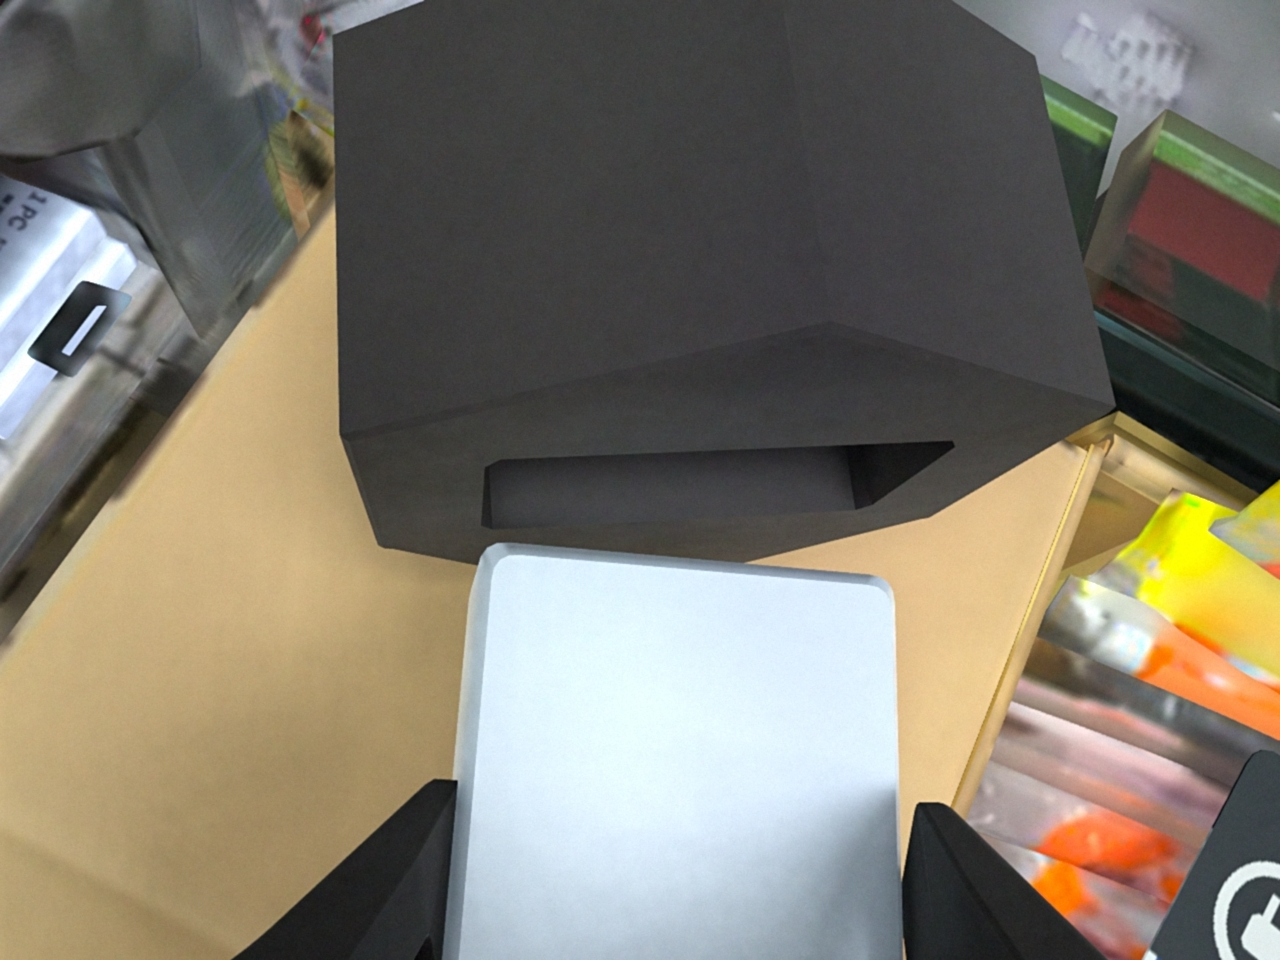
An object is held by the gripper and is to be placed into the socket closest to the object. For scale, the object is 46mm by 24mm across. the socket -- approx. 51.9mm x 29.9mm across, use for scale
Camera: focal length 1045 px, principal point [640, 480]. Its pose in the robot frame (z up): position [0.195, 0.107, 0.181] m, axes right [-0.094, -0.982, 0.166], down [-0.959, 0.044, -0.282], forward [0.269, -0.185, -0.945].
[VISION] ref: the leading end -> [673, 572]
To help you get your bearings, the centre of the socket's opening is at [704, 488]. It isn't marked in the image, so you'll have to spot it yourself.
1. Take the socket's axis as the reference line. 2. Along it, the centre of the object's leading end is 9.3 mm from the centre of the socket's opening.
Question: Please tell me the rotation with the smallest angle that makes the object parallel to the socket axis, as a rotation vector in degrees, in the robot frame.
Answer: [0, 1, 8]

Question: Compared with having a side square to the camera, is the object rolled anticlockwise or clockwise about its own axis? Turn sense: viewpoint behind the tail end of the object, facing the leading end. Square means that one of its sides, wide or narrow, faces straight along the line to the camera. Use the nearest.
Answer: Clockwise

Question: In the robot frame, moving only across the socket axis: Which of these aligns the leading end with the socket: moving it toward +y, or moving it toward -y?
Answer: -y

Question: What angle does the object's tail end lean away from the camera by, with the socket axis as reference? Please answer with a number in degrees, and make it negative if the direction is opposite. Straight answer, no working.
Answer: -1

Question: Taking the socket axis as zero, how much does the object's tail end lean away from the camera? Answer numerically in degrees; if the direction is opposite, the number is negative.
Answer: -1

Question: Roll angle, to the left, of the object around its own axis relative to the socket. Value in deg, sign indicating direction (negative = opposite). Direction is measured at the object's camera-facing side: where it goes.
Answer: -2

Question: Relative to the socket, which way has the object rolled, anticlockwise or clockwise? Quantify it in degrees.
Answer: Clockwise, 2 degrees

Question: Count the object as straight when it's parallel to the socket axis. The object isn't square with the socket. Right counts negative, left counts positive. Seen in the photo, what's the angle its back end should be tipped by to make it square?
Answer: -8°

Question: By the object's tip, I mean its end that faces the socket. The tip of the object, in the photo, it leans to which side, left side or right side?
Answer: right

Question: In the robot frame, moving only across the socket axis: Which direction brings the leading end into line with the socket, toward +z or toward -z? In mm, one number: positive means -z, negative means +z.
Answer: -2.4

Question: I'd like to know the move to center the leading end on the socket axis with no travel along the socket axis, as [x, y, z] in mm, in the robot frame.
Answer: [0.0, -4.2, 2.4]

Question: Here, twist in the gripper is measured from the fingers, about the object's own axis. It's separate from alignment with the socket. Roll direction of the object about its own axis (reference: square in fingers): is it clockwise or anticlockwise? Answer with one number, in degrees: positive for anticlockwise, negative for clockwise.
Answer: -13

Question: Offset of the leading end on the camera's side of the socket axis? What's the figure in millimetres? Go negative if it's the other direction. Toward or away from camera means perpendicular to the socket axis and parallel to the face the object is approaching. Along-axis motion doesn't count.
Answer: -1.3

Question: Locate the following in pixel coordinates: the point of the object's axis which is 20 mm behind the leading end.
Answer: [667, 748]

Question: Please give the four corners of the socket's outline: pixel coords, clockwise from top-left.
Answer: [485, 460], [965, 439], [865, 509], [480, 530]

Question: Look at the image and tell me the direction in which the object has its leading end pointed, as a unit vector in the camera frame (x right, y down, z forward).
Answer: [0.04, -0.96, 0.28]

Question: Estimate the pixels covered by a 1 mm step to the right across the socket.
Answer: 8.5
